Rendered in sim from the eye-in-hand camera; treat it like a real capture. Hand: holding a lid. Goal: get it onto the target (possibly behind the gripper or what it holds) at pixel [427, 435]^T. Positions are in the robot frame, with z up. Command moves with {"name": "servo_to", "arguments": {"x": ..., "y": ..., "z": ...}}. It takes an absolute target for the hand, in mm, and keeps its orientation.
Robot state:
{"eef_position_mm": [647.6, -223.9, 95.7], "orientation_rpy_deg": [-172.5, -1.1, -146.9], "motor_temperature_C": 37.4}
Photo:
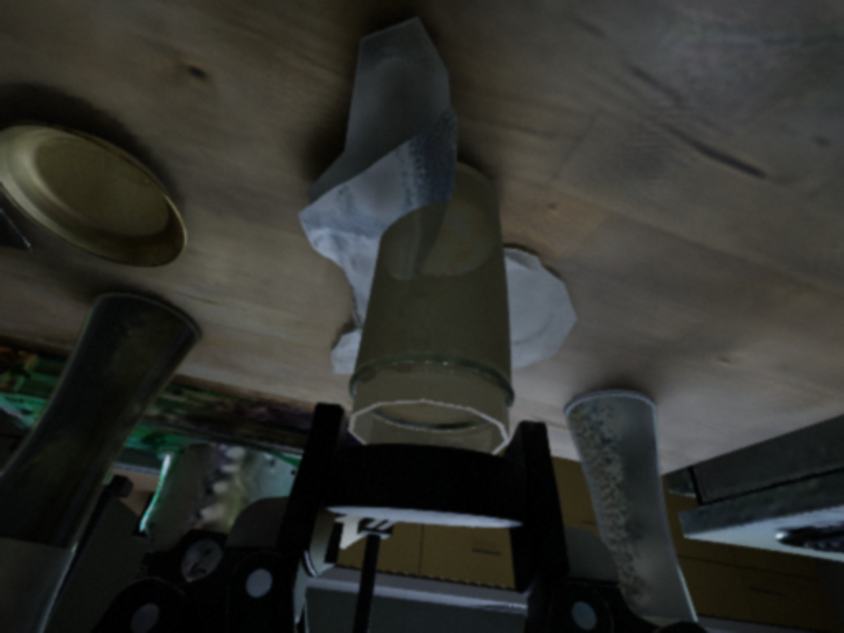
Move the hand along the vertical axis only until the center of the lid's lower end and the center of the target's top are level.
{"name": "servo_to", "arguments": {"x": 647.6, "y": -223.9, "z": 88.2}}
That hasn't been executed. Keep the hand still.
{"name": "servo_to", "arguments": {"x": 647.6, "y": -223.9, "z": 95.7}}
